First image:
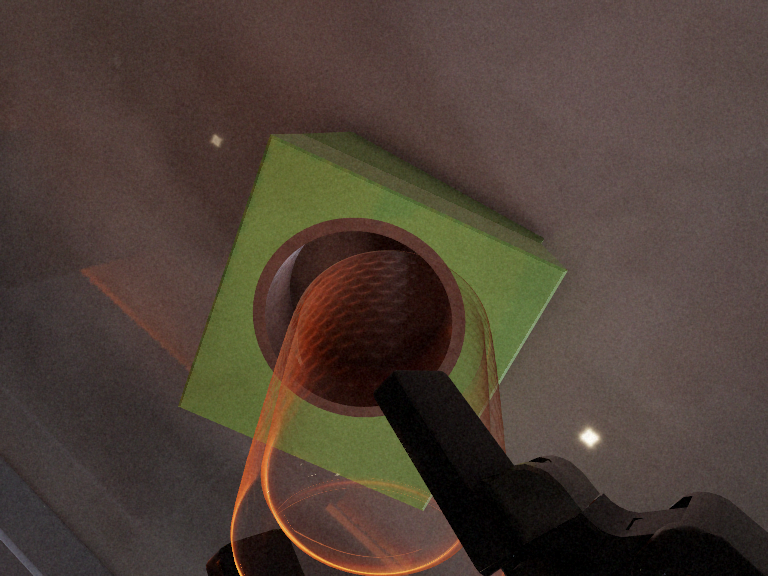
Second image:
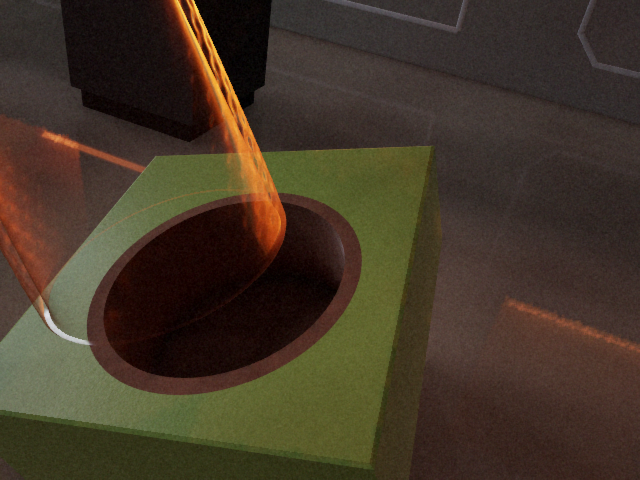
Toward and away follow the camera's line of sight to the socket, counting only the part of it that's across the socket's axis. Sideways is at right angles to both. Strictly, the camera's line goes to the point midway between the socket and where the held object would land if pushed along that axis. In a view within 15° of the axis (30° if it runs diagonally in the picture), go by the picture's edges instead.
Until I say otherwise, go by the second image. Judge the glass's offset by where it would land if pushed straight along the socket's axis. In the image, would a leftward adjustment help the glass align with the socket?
No
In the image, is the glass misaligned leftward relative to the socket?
Yes
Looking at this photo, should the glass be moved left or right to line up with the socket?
It should be moved right.
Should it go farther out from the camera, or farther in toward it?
Farther in toward the camera, 6.6 mm.
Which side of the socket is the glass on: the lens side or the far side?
the far side
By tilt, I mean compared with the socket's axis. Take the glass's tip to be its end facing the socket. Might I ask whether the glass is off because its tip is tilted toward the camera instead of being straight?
Yes
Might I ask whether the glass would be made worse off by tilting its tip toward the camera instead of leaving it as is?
Yes
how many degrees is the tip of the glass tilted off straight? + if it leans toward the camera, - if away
+6°
